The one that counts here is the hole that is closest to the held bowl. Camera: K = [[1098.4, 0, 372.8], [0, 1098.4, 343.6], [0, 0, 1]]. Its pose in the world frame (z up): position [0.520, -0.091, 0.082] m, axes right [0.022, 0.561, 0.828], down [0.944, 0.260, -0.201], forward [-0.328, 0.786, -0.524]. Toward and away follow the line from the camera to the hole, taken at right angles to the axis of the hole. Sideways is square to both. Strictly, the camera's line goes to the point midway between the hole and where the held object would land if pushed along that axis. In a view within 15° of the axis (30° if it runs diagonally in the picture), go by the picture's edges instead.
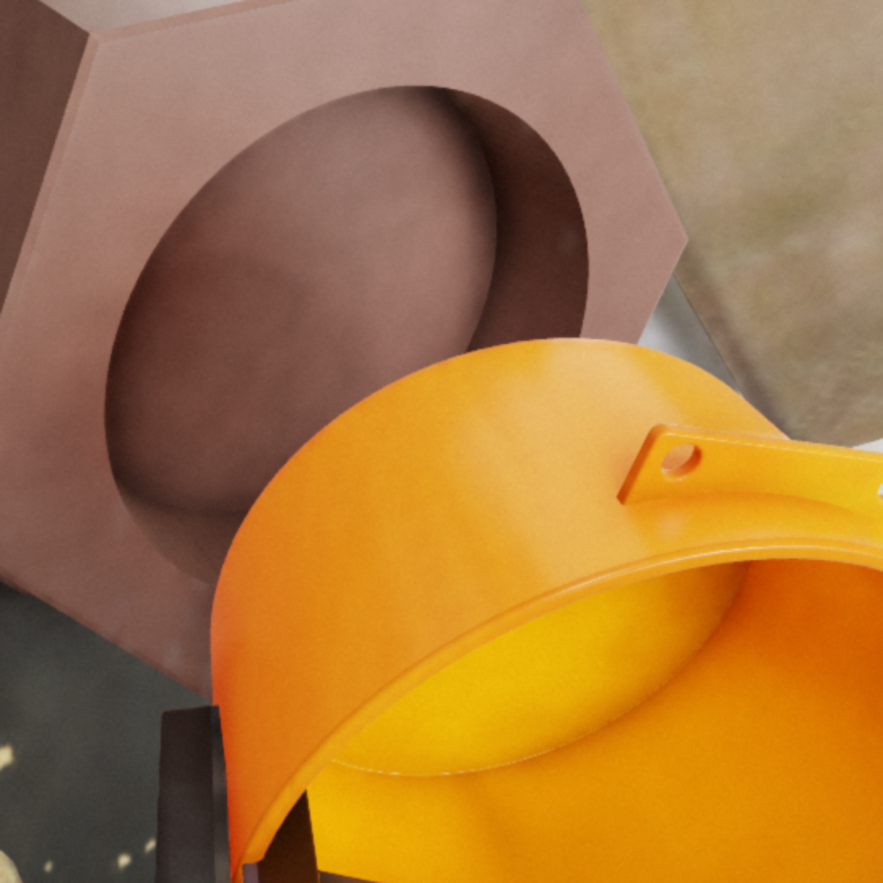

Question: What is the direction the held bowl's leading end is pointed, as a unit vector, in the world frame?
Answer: [-0.76, 0.39, -0.52]

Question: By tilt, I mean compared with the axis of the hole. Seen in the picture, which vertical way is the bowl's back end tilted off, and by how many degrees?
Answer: Down, 15°

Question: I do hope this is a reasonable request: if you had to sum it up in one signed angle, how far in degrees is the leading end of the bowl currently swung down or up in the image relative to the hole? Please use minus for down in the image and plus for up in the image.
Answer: +15°

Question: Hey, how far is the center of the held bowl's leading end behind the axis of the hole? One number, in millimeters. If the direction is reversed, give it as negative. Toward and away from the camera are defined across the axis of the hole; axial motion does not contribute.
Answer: 9.7

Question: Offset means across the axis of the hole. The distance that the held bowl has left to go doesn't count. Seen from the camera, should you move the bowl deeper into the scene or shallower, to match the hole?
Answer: Shallower

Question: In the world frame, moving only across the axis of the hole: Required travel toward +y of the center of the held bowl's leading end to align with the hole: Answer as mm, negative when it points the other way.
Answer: -7.0

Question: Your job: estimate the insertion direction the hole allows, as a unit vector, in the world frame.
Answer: [-0.66, 0.18, -0.73]

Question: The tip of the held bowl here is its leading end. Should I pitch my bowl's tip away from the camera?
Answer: No.

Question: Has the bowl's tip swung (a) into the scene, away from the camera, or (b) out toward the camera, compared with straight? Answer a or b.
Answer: a
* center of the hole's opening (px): (373, 363)
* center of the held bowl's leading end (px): (499, 576)
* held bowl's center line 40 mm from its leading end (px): (623, 836)
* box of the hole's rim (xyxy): [104, 85, 588, 596]
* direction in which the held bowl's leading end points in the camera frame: [-0.23, -0.51, 0.83]

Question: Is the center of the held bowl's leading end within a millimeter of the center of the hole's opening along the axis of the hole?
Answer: no
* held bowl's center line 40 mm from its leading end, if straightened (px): (722, 791)
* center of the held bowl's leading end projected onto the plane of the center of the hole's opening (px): (361, 443)
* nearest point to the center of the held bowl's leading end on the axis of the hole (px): (520, 487)
